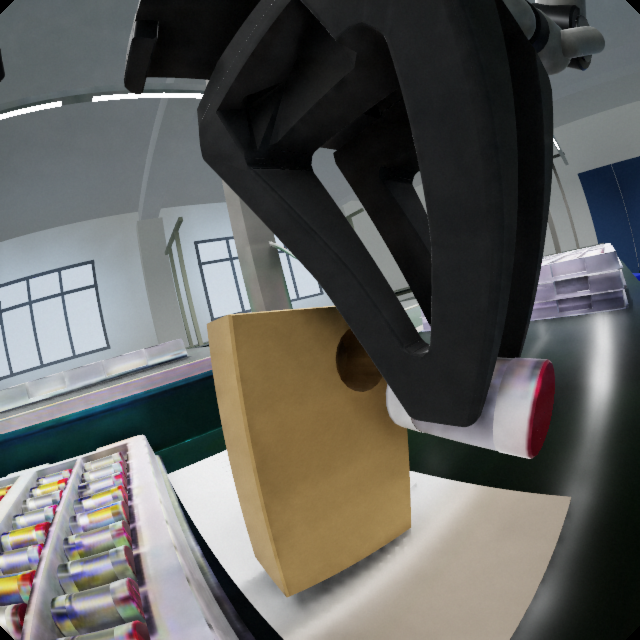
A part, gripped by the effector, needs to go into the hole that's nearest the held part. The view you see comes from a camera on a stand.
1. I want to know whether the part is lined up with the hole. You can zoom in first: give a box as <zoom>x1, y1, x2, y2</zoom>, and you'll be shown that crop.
<zoom>200, 230, 550, 580</zoom>
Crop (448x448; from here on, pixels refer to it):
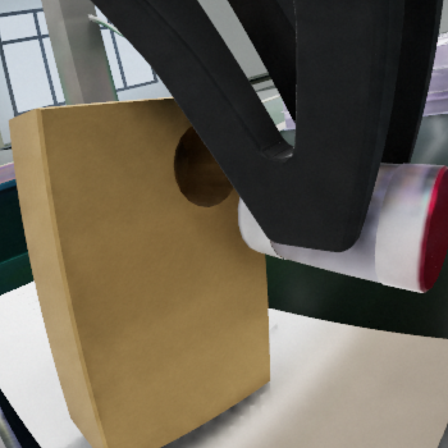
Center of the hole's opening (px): (208, 164)
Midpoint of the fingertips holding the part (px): (342, 218)
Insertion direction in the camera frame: [-0.54, 0.10, 0.84]

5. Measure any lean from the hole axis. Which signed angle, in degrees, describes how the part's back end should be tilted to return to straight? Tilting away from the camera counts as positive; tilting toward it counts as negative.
-3°

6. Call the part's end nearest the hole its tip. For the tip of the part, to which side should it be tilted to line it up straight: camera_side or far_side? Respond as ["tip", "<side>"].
["tip", "far_side"]

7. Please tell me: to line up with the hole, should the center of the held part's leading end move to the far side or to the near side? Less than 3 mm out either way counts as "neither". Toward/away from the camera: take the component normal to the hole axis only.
neither

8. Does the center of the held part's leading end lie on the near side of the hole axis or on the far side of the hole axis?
Far side
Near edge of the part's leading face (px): (236, 204)
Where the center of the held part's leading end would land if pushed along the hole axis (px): (210, 198)
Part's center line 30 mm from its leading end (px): (418, 227)
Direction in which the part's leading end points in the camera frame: [-0.57, 0.01, 0.82]

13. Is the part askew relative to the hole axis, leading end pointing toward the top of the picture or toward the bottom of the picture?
Up

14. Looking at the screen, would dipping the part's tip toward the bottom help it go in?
Yes
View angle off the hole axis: 41°
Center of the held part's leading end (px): (268, 203)
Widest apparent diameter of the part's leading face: 96 px
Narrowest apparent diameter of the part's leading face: 57 px
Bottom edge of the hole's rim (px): (206, 207)
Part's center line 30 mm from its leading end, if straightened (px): (417, 213)
